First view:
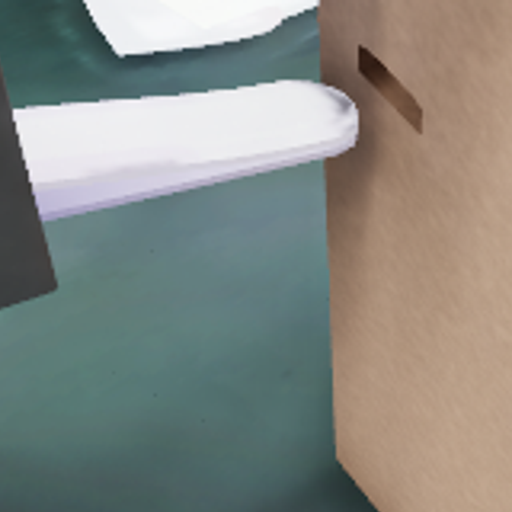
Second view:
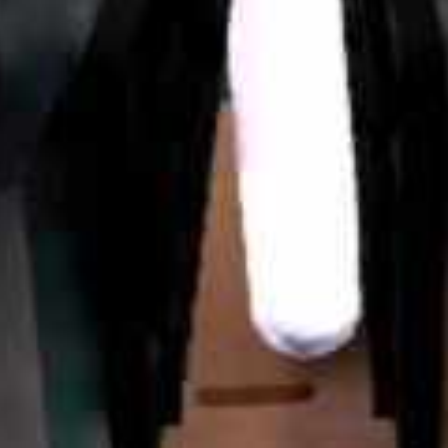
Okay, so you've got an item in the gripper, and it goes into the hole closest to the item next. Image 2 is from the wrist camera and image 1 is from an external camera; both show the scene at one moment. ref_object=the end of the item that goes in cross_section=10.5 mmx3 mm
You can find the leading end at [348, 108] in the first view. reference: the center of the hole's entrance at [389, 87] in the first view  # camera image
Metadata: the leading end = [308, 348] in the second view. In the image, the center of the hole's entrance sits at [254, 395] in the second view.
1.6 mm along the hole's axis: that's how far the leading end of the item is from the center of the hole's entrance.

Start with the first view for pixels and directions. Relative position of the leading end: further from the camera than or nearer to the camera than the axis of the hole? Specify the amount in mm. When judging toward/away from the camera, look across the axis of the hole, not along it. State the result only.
further, 8 mm
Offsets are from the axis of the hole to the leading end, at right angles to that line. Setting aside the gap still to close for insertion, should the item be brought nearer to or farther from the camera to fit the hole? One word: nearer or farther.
nearer
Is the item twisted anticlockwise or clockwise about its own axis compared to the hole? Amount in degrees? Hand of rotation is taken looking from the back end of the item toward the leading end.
anticlockwise, 2°
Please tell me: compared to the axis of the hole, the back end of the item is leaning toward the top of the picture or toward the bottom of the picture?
up
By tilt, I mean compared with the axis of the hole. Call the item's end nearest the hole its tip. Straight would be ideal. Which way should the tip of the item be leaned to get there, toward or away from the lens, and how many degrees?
Toward the lens, 8°
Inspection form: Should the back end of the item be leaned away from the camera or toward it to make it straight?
The back end should be leaned 8° away from the camera.
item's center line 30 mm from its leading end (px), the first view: [64, 155]
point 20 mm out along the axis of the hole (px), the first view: [208, 149]
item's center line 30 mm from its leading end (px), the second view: [291, 81]
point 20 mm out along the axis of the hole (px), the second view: [241, 201]
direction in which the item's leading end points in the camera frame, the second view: [0.04, 0.84, 0.54]
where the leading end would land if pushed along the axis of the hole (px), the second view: [309, 363]
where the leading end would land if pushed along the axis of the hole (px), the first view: [361, 104]
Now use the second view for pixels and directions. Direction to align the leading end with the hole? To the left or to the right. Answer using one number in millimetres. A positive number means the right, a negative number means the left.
-5
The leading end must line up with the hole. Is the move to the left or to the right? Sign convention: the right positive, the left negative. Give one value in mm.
-5
